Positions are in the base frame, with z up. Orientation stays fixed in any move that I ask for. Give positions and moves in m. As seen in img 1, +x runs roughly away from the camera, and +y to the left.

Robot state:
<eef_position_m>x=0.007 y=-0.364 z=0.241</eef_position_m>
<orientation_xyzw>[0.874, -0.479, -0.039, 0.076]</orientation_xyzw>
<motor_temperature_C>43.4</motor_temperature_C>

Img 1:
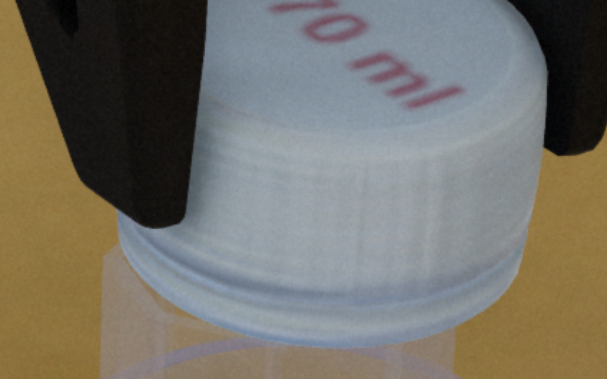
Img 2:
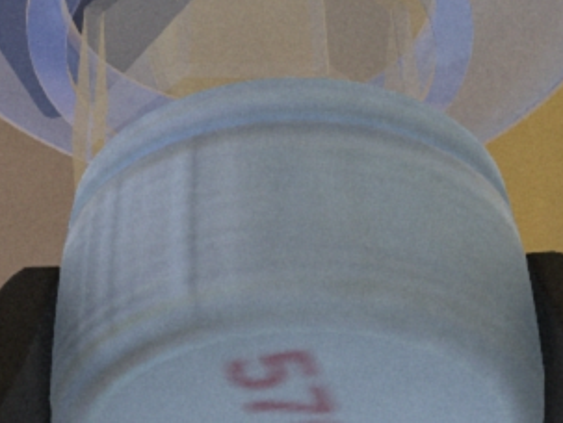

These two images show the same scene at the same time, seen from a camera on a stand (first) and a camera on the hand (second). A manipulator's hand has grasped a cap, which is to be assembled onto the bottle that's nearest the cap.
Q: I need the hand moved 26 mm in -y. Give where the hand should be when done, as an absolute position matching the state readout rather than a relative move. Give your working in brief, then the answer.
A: Now at x=0.007 y=-0.364 z=0.241
Move by x=0.000 y=-0.026 z=0.000
x: 0.007 + 0.000 = 0.007
y: -0.364 - 0.026 = -0.390
z: 0.241 + 0.000 = 0.241
Final answer: x=0.007 y=-0.390 z=0.241

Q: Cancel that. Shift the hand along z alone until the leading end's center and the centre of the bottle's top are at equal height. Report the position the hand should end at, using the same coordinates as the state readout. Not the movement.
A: x=0.007 y=-0.364 z=0.239
